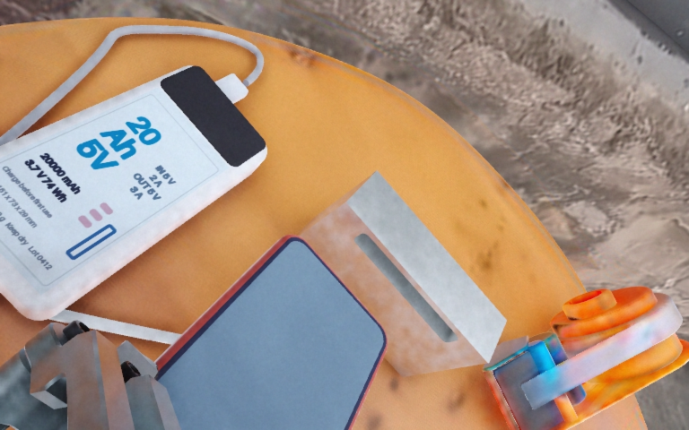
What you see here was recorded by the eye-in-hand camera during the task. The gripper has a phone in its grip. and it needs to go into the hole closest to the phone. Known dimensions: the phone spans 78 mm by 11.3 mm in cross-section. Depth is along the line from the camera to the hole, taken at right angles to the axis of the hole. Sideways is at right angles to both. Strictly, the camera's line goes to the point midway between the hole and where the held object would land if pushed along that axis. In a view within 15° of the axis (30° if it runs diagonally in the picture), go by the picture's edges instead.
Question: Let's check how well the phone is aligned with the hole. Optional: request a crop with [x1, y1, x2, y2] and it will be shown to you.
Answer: [130, 40, 520, 430]
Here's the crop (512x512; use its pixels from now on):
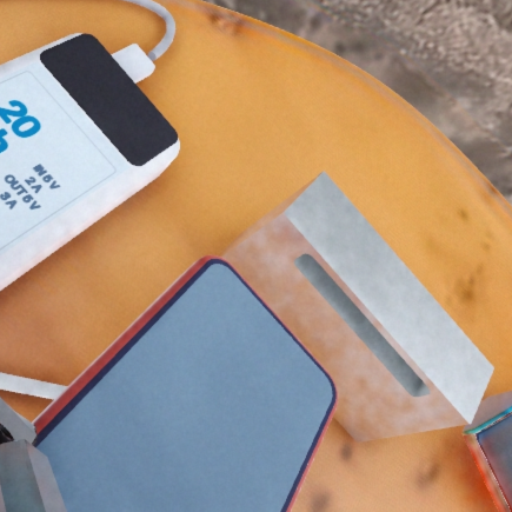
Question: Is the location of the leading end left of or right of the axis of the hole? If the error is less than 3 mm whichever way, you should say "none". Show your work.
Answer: Leading end at [274, 322], hole at [362, 327]
Gap along the axis ≈ 23.8 mm
Pushed straight in, it lands at [304, 285]
Its miss has a component of 71.5 px left
Scale that way ≈ 2.43 px/mm
Offset = 71.5 / 2.43 = 29.4 mm
Answer: left
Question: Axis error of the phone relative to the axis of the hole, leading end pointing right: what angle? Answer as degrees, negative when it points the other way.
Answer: -4
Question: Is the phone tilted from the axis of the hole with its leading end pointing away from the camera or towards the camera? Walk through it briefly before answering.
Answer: If it were straight, the phone would be seen about 57° from end-on
It's seen about 43° from end-on
Its back end leans 57 - 43 = 14° towards the camera, so its leading end points away from the camera
Answer: away
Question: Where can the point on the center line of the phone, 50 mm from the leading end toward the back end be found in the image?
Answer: [214, 410]
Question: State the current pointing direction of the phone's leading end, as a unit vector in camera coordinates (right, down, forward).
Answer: [0.38, -0.44, 0.81]
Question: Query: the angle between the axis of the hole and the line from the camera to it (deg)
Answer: 52°
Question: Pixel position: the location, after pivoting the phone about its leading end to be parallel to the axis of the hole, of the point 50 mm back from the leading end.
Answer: [195, 419]
